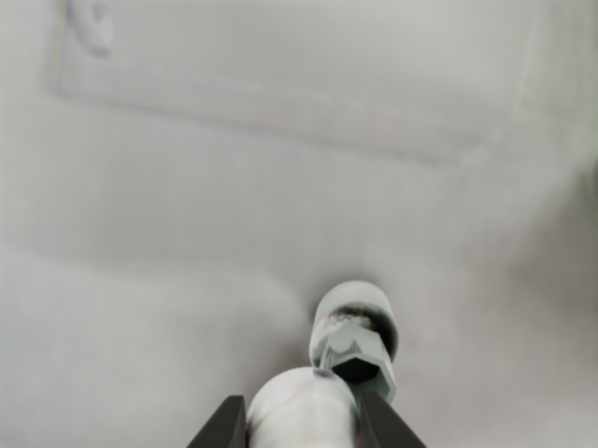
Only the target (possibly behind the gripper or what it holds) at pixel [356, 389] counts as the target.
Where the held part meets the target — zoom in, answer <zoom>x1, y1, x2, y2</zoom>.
<zoom>140, 118, 470, 448</zoom>
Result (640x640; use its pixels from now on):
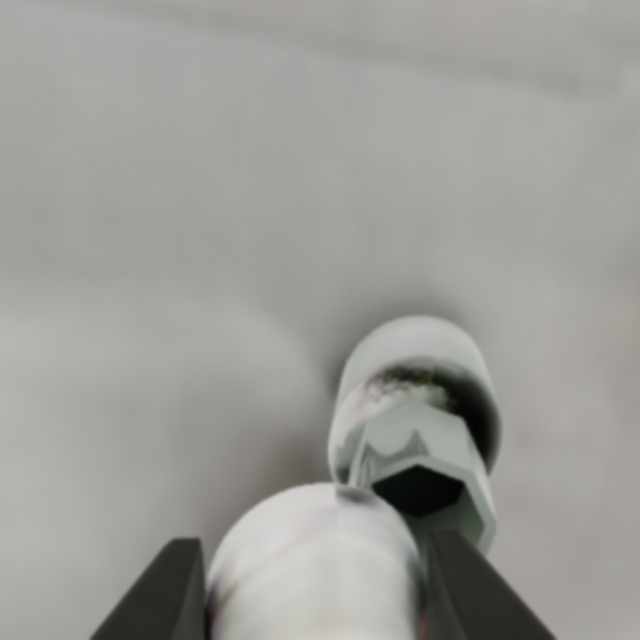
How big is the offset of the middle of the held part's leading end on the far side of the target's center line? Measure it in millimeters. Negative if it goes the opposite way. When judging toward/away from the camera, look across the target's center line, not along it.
1
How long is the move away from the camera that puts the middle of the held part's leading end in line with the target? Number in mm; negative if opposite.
-1
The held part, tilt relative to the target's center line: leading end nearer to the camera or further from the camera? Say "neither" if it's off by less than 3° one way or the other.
Nearer
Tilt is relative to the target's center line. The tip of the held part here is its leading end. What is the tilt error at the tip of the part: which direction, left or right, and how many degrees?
Left, 6.1°
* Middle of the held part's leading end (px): [312, 577]
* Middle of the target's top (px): [419, 527]
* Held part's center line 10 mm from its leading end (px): [315, 627]
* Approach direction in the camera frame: [0.08, -0.08, 0.99]
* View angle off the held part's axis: 26.9°
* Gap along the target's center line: 14 mm
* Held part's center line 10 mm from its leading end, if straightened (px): [304, 619]
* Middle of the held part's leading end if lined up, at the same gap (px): [421, 576]
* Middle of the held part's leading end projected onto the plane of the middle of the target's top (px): [322, 528]
